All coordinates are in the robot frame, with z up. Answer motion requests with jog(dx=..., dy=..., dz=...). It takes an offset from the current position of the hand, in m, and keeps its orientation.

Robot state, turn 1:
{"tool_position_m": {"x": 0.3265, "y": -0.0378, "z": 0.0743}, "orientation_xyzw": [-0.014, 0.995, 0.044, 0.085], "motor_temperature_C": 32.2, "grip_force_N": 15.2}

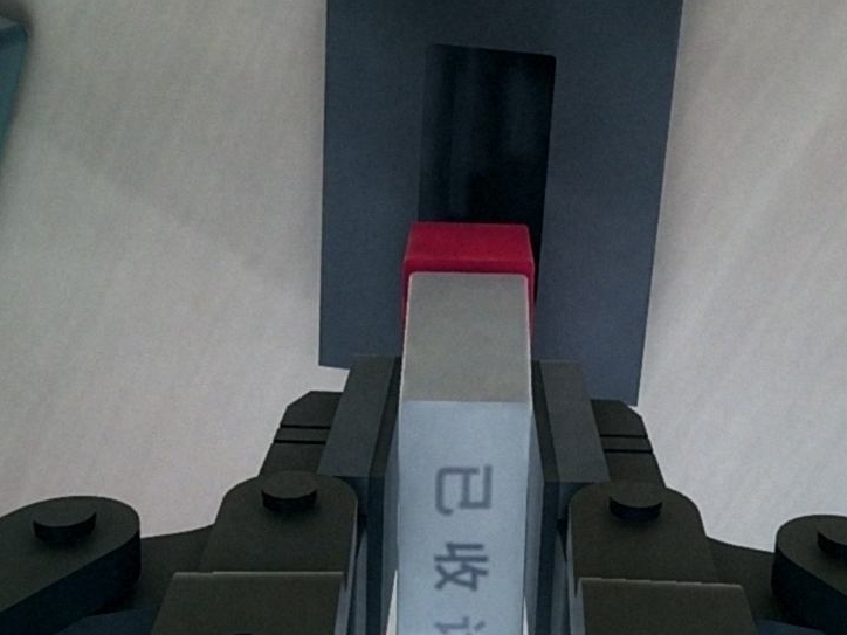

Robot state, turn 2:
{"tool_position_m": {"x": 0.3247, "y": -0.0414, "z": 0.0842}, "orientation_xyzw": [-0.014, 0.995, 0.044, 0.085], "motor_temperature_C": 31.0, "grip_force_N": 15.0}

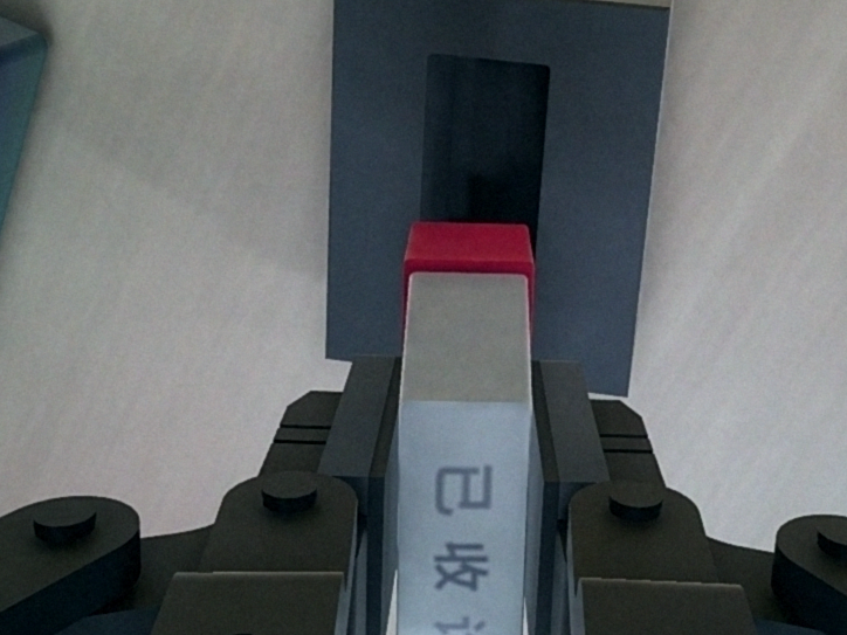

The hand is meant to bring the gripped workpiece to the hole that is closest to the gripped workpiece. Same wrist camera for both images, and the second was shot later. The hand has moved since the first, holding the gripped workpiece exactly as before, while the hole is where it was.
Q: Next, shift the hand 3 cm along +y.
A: jog(dx=0.0000, dy=0.0300, dz=0.0000)
